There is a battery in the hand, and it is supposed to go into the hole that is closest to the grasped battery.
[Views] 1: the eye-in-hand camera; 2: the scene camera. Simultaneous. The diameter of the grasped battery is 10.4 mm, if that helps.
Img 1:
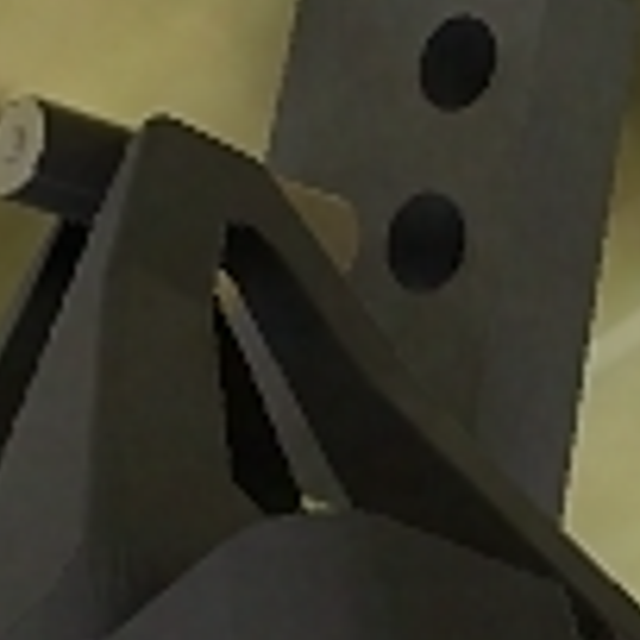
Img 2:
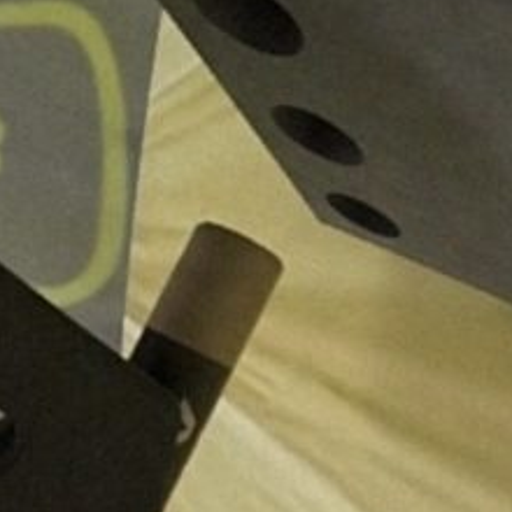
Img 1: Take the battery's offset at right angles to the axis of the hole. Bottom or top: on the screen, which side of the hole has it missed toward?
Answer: bottom
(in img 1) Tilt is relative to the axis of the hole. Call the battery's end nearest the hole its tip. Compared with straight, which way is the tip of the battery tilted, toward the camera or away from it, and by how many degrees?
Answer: Toward the camera, 2°
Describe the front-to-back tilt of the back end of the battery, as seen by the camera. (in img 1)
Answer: Leaning away from the camera
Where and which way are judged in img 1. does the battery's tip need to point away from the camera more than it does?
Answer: yes
